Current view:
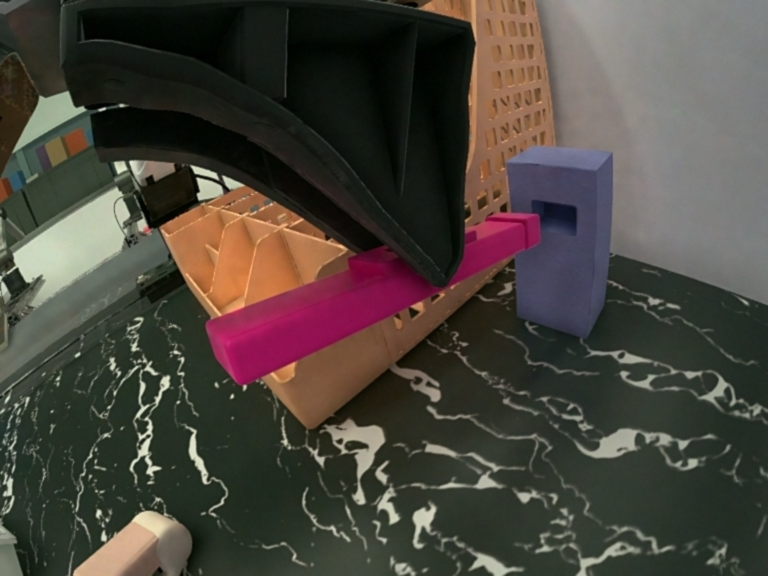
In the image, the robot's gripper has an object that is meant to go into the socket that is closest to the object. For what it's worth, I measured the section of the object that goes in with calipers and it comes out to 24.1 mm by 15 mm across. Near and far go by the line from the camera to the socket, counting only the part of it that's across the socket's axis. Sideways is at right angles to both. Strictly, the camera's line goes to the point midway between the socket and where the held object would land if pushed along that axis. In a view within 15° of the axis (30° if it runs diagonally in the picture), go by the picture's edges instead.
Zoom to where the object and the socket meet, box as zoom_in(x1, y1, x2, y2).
zoom_in(450, 160, 610, 320)
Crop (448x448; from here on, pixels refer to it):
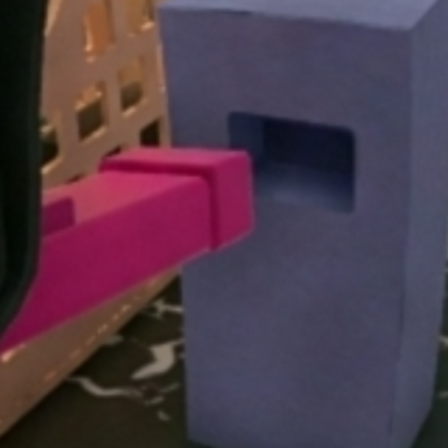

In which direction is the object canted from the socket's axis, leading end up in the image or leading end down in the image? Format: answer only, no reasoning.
Down

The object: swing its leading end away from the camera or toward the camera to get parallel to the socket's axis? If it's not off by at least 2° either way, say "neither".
Toward

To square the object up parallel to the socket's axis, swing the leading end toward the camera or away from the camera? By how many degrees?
9° toward

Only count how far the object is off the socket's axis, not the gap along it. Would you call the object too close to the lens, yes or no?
No

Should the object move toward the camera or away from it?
toward

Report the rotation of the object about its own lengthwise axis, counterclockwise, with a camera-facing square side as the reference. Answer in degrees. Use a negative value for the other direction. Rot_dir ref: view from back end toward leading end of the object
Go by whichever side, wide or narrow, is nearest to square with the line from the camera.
-22

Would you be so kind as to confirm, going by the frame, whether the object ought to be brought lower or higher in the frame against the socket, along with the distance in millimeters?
Lower, 9 mm

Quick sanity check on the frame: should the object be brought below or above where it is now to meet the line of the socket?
Below

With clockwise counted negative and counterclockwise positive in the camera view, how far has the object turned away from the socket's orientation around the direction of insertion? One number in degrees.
+6°

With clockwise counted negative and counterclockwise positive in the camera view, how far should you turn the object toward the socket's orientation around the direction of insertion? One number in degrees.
-6°
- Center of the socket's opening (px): (290, 161)
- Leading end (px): (196, 188)
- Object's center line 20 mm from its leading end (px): (142, 209)
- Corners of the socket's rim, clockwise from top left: (226, 110), (354, 128), (354, 215), (231, 192)
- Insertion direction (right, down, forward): [0.69, -0.52, 0.51]
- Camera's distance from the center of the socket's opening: 20.9 cm
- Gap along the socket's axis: 22 mm
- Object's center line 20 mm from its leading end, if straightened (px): (145, 235)
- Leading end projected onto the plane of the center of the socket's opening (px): (243, 144)
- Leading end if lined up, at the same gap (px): (247, 208)
